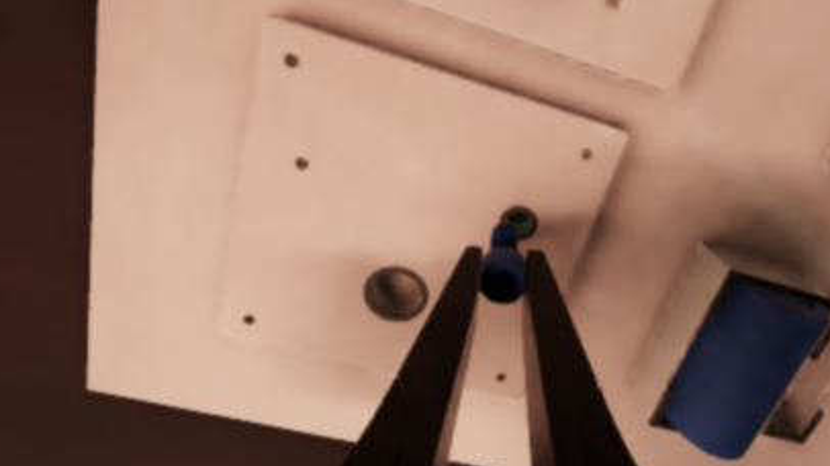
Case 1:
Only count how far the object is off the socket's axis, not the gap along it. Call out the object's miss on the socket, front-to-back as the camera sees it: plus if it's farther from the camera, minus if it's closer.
+2.3 mm
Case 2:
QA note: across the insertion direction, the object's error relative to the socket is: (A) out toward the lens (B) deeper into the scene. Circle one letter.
B
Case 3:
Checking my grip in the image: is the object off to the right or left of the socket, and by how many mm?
Left, 4.8 mm
